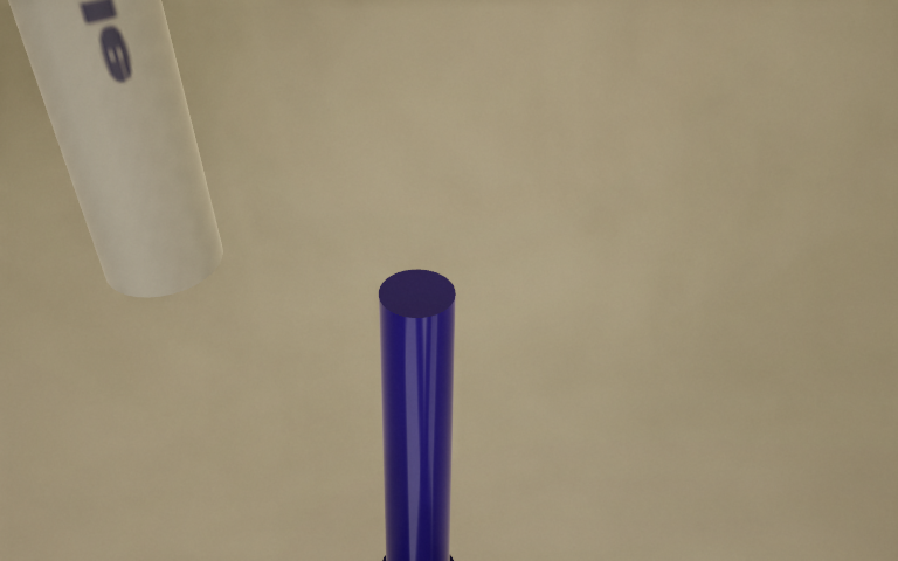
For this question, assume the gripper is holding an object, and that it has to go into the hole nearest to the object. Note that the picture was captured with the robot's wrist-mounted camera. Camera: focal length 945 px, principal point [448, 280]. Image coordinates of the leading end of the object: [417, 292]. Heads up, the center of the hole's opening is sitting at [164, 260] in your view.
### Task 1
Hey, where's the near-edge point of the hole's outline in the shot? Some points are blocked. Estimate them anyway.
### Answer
[164, 289]

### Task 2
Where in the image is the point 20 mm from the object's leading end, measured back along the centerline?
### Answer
[417, 463]

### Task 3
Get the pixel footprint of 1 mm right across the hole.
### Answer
14.7

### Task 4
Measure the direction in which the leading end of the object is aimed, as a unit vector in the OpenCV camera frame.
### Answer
[0.02, -0.78, -0.62]

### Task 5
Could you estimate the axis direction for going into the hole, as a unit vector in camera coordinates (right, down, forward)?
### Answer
[-0.05, -0.79, -0.62]

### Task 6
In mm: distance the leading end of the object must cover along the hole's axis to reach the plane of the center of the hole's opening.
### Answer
7.0 mm

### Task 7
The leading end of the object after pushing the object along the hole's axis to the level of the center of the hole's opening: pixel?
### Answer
[410, 218]

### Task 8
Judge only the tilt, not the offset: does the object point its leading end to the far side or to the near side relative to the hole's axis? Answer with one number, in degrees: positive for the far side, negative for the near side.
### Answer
-1

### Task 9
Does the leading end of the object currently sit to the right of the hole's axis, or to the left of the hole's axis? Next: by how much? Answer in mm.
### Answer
Right, 17.6 mm

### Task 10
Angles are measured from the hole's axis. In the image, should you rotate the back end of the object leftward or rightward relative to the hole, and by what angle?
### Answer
Rightward, 4°

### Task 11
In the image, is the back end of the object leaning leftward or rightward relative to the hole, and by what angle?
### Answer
Leftward, 4°
